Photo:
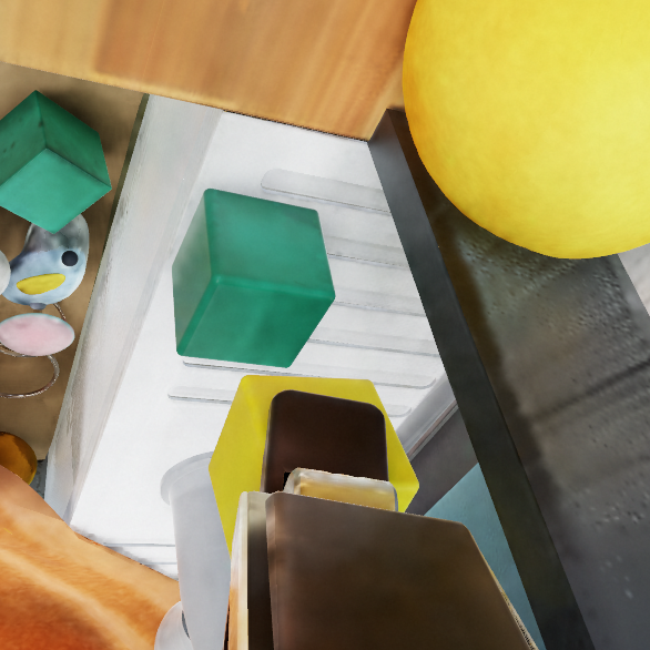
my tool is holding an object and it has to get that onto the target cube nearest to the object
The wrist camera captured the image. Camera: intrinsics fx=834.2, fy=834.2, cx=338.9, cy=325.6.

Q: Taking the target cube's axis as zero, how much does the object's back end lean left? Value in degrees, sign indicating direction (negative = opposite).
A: -7
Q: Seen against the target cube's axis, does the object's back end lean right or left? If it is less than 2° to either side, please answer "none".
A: right
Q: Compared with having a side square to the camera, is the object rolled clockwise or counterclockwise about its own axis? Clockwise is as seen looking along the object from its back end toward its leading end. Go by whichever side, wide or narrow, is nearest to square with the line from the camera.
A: clockwise
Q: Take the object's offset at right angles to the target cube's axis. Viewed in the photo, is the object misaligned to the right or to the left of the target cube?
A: Right
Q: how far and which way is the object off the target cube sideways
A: 4 mm right
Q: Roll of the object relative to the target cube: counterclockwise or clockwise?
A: counterclockwise
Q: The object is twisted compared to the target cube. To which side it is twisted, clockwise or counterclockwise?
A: Counterclockwise
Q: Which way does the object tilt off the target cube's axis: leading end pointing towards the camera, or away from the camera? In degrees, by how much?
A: 9° away
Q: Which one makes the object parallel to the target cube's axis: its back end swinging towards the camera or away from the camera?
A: away
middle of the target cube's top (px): (256, 329)
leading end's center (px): (288, 421)
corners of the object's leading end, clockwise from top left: (240, 370), (374, 376), (328, 465), (204, 466)
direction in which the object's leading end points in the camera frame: [-0.30, -0.67, 0.68]
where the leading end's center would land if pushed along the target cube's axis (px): (272, 327)
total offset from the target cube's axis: 4 mm
